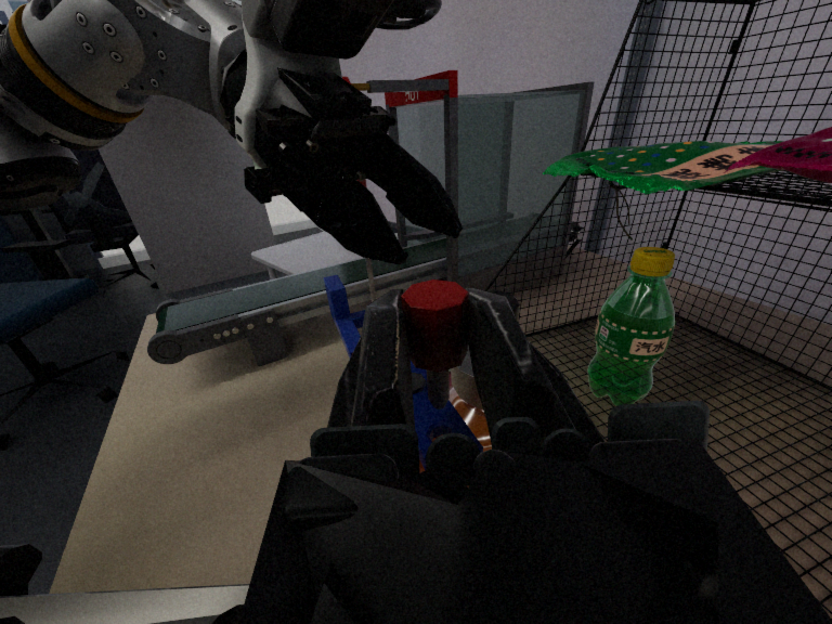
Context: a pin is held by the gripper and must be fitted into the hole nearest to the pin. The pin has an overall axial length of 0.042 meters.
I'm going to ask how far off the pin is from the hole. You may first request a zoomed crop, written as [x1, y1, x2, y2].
[340, 320, 500, 480]
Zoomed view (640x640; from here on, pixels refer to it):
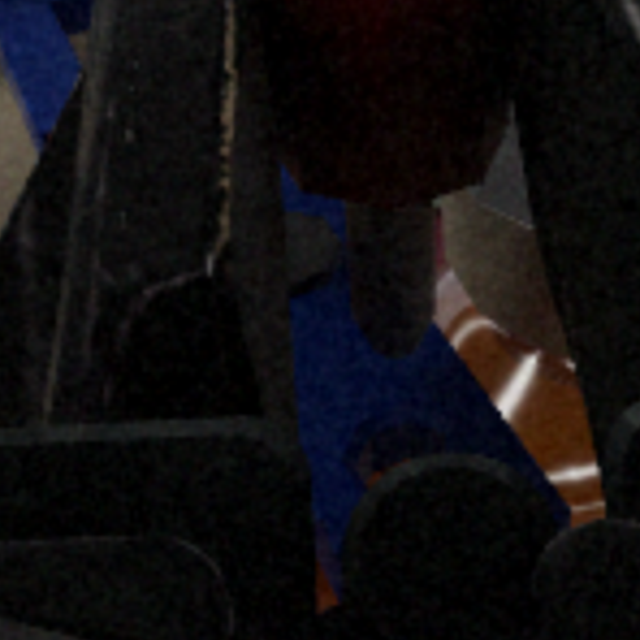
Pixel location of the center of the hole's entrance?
(409, 457)
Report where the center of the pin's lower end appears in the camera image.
(394, 342)
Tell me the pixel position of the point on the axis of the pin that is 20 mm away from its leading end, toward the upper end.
(387, 151)
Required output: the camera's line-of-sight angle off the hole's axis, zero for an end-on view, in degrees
41
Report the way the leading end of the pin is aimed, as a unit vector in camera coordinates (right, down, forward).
[0.06, 0.86, 0.50]
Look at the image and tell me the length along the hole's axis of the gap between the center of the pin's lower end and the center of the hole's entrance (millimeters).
5
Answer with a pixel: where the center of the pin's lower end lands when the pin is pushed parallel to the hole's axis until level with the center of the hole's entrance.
(396, 386)
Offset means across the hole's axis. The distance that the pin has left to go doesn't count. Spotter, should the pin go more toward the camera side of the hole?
Yes
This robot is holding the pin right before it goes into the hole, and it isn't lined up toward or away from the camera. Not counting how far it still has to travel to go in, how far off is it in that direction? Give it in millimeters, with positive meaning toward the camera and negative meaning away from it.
-8 mm
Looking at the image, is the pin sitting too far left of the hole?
Yes
